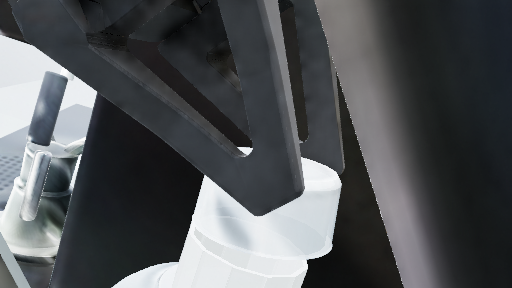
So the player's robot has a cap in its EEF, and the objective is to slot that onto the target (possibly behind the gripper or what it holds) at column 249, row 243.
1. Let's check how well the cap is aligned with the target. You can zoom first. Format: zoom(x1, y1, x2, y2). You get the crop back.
zoom(100, 8, 380, 288)
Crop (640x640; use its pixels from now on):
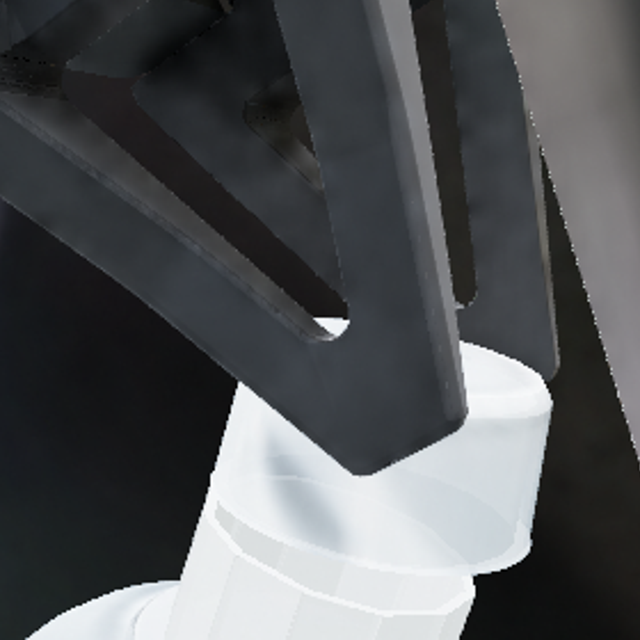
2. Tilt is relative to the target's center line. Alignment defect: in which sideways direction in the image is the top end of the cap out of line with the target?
Left
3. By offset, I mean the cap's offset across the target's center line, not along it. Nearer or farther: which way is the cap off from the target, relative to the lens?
Farther
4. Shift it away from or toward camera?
Toward
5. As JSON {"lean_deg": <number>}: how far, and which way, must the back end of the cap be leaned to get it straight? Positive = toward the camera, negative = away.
{"lean_deg": 2}
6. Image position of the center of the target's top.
[341, 538]
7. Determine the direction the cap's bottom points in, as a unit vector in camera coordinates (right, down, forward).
[-0.19, 0.97, 0.17]
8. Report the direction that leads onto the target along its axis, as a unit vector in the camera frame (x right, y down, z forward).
[-0.31, 0.93, 0.21]
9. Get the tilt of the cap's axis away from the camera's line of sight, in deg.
71°
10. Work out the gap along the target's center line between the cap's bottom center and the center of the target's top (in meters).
0.0037 m
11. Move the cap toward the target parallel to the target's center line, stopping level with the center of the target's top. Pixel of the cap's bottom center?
[362, 530]
